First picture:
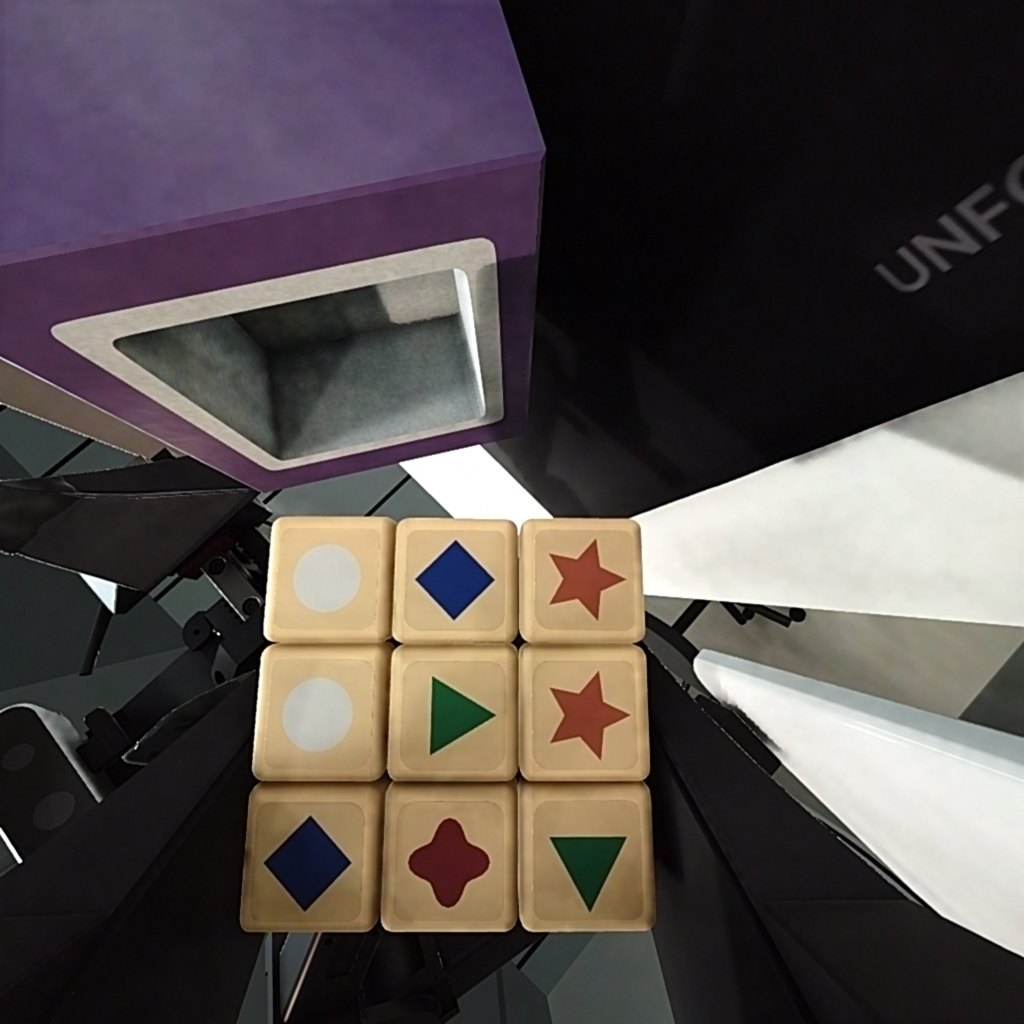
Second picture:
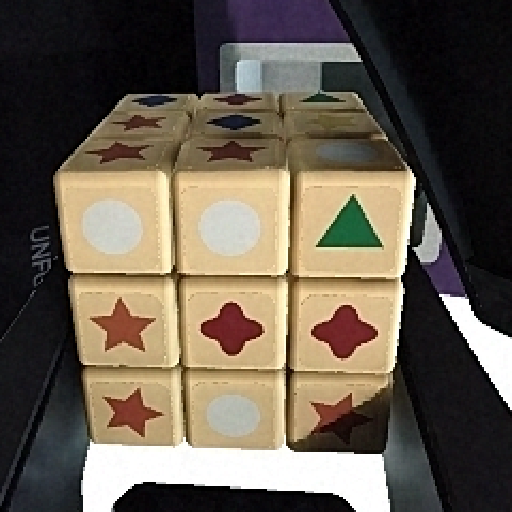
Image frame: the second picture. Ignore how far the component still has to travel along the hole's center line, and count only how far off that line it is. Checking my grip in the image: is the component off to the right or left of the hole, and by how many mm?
Left, 18.9 mm
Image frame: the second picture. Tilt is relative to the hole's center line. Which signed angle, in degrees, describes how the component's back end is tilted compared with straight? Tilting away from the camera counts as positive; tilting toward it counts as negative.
-8.4°
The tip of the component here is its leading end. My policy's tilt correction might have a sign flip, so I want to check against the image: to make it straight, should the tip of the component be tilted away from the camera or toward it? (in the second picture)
The tip should be tilted toward the camera.
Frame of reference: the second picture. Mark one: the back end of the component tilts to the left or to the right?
right
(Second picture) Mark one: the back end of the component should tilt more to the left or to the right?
left
